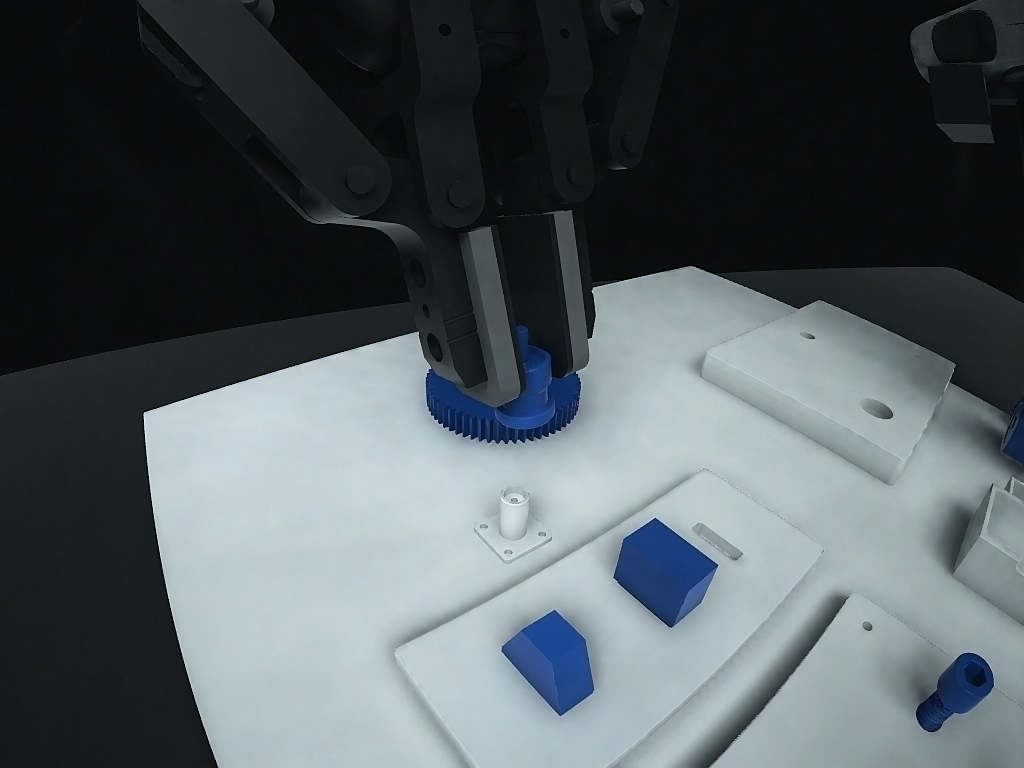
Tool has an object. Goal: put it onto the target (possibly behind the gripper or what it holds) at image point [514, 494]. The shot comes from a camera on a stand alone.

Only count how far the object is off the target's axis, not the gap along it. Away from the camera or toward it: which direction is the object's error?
Toward the camera.
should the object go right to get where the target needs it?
no
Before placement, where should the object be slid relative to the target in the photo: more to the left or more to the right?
It should be slid more to the left.
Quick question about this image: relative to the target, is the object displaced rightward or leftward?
It's displaced rightward.
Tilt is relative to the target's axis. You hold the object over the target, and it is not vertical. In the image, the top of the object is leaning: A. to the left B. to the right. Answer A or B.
A
